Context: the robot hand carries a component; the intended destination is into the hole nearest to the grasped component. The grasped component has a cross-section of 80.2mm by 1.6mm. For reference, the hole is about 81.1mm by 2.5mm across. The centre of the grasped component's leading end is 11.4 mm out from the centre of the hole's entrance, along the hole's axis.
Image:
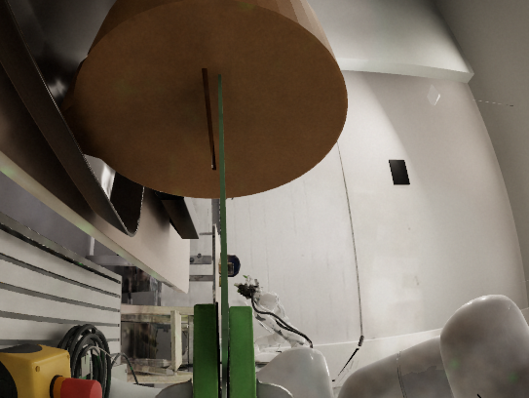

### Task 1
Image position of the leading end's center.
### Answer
(220, 142)
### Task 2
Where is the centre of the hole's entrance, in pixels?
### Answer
(210, 126)
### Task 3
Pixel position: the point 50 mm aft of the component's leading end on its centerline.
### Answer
(222, 211)
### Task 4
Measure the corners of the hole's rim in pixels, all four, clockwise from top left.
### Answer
(201, 68), (206, 68), (216, 170), (212, 170)
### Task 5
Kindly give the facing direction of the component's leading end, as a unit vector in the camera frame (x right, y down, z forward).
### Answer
[0.01, -0.72, 0.70]
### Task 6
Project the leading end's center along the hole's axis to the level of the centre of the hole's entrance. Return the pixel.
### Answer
(220, 127)
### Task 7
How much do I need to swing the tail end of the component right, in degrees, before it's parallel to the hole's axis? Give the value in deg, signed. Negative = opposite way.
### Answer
0
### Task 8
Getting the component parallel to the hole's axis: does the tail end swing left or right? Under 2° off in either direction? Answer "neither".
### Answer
neither
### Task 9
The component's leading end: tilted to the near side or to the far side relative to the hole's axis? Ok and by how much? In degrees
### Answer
Far side, 13°
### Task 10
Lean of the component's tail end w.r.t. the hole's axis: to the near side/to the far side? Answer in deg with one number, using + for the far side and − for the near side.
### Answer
-13
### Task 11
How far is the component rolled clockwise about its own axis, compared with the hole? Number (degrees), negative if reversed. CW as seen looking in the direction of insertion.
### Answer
2
